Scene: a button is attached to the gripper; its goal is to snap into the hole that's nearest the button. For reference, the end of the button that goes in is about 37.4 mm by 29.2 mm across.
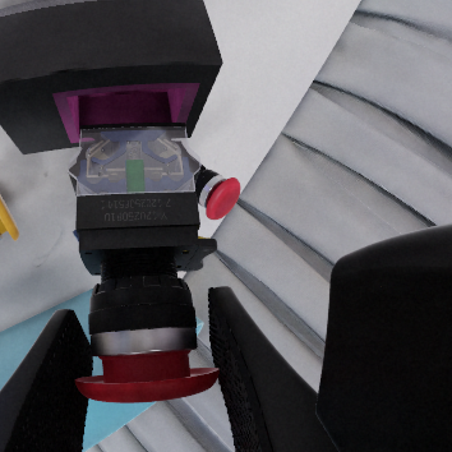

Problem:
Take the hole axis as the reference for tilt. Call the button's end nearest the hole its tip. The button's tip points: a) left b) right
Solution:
b
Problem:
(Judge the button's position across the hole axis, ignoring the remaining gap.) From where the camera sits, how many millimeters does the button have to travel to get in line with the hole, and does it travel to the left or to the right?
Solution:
1 mm, to the left
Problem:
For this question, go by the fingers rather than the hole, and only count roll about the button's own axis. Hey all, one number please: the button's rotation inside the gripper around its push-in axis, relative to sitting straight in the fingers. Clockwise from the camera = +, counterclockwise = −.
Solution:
11°
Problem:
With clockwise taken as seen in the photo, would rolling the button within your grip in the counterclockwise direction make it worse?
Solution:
No
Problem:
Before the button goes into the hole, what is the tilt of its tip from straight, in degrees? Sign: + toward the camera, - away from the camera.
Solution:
-13°
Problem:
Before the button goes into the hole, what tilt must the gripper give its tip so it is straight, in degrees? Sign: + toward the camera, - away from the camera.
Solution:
+13°
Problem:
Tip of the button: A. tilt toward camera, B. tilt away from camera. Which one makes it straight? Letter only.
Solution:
A
